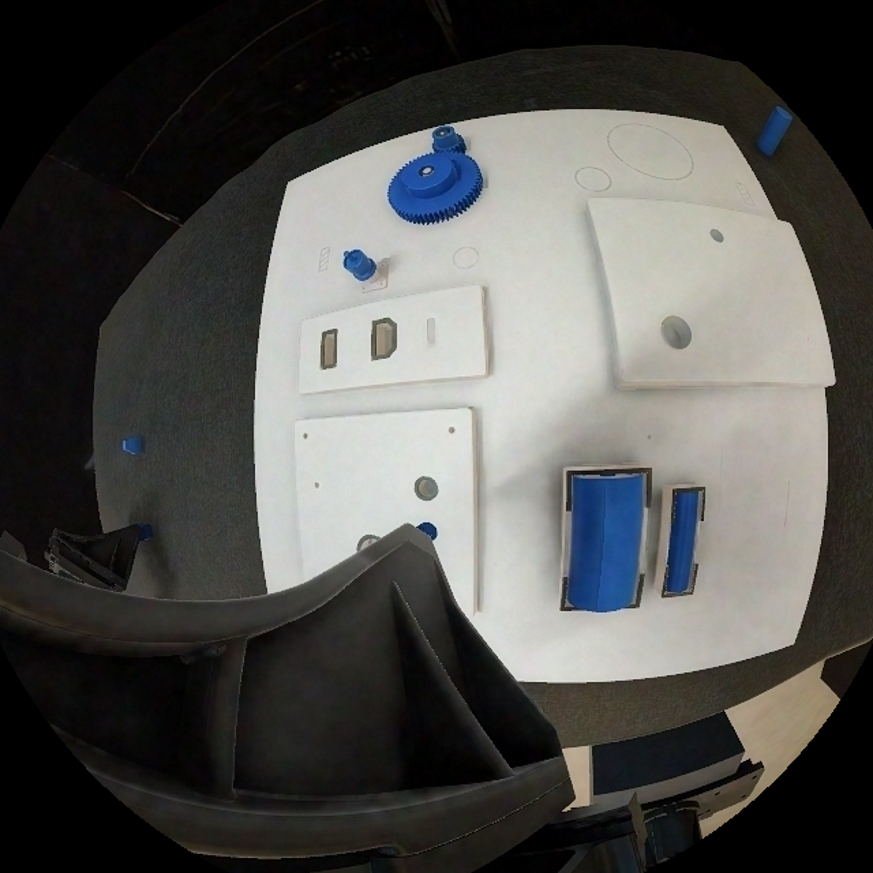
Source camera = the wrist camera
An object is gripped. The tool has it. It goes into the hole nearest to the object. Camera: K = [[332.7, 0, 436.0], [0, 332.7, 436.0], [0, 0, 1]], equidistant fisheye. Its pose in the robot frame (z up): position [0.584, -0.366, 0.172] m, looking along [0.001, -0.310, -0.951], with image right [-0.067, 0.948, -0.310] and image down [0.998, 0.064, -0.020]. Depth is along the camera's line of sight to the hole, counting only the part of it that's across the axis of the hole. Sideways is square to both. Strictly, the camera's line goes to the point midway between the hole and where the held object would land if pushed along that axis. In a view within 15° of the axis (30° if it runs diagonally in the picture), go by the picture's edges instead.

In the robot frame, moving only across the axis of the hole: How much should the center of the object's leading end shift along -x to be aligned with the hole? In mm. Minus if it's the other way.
+10.8
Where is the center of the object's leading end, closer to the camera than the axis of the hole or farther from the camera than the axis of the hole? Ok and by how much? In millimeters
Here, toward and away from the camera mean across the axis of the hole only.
closer, 5.9 mm
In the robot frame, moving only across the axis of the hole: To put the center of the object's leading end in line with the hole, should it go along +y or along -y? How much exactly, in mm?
-y, 14.5 mm
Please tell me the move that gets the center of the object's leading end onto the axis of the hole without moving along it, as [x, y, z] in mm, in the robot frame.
[-10.8, -14.5, 0.0]
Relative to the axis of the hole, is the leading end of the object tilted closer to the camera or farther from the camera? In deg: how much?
Can't tell exactly from this view: somewhere between 17° closer and 37° farther. A closer look or another angle would help.
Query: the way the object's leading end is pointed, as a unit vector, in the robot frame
[0.00, 0.01, -1.00]
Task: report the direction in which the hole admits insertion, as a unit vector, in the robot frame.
[0.00, 0.00, -1.00]
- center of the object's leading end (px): (427, 531)
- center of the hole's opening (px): (425, 488)
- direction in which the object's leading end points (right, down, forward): [0.32, 0.02, 0.95]
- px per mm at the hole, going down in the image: 2.0
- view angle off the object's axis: 25°
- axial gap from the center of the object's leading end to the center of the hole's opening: 36.1 mm
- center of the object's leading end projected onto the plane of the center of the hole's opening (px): (452, 513)
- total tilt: 1°
